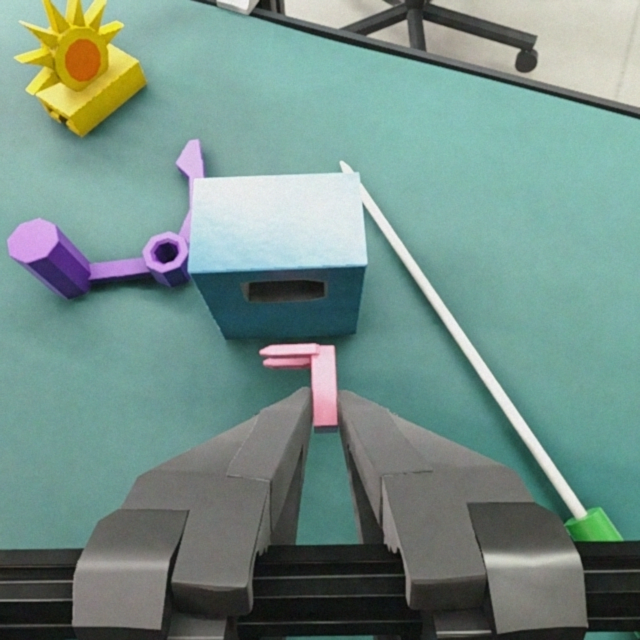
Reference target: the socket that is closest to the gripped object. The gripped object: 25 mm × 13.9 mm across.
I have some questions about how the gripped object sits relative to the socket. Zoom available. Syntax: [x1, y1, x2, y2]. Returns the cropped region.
[220, 210, 410, 400]
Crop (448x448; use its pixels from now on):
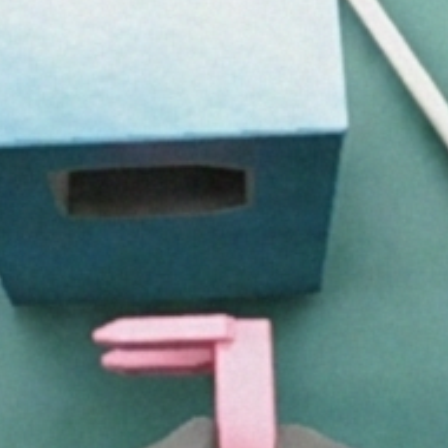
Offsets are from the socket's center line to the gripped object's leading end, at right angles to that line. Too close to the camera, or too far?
Too far.
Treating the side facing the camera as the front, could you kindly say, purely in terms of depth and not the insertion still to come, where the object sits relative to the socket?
Behind it
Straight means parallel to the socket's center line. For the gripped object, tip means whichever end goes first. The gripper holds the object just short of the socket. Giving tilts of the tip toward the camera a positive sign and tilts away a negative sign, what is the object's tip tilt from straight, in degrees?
-4°
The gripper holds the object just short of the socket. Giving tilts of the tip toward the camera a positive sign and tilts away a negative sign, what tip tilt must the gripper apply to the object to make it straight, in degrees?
+4°
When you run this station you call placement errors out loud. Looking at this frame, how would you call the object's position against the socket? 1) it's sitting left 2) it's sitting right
2
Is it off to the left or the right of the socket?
right
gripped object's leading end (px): (183, 336)
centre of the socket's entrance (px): (154, 192)
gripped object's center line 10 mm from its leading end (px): (184, 400)
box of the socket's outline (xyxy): [57, 165, 246, 217]
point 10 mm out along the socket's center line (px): (155, 254)
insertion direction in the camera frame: [-0.04, -0.92, 0.39]
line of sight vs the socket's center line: 63 degrees
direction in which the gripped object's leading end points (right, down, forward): [-0.04, -0.89, 0.45]
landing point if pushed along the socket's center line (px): (180, 218)
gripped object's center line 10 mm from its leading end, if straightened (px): (185, 401)
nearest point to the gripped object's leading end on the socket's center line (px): (155, 314)
